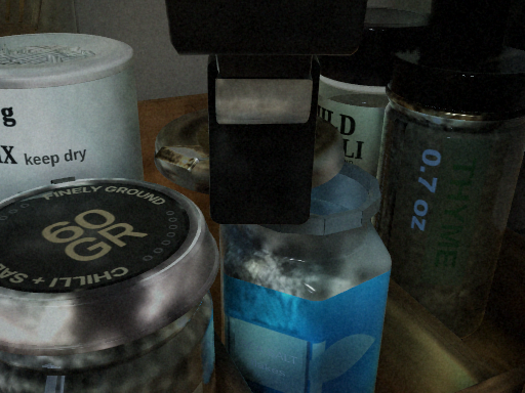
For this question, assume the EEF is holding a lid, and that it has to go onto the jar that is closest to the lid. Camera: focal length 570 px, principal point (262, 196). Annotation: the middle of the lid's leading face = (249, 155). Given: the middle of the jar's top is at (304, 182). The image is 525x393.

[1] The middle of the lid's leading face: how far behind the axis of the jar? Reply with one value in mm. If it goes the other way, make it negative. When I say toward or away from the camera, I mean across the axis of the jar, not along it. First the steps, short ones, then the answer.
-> Lower end at (249, 155), jar at (304, 182)
Gap along the axis ≈ 11.6 mm
Pushed straight on, it lands at (249, 195)
Its miss has a component of 13.9 px toward the viewer
Scale that way ≈ 1.58 px/mm
Offset = 13.9 / 1.58 = 8.8 mm
Answer: -8.8
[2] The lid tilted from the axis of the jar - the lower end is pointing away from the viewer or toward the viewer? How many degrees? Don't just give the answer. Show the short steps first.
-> If it were straight, the lid would be seen about 67° from end-on
It's seen about 66° from end-on
Its tail end leans 67 - 66 = 1° toward the viewer, so its lower end points away from the viewer
Answer: 1° away
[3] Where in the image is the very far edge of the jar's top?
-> (302, 153)
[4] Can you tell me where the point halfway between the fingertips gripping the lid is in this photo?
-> (259, 172)
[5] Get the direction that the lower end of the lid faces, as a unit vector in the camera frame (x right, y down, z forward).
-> [-0.01, 0.88, 0.47]
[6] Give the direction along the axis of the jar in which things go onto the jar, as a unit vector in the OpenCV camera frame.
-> [-0.01, 0.89, 0.45]
